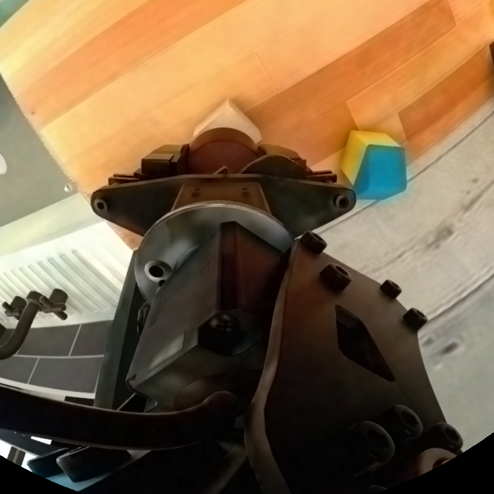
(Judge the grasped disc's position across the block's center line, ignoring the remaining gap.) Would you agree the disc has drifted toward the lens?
No
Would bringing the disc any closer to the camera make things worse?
No
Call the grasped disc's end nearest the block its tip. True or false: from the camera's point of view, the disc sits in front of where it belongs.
False
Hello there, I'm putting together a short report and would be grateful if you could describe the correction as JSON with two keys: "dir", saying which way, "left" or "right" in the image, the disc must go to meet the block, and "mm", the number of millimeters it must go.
{"dir": "right", "mm": 2.8}
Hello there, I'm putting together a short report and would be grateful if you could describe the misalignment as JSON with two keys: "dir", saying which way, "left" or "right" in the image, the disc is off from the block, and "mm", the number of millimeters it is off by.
{"dir": "left", "mm": 2.8}
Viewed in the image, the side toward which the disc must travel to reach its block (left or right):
Right
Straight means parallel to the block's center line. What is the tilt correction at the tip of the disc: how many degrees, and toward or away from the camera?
8.3° away from the camera
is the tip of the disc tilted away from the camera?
no
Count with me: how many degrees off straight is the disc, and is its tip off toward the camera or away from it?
8.3 degrees, toward the camera.
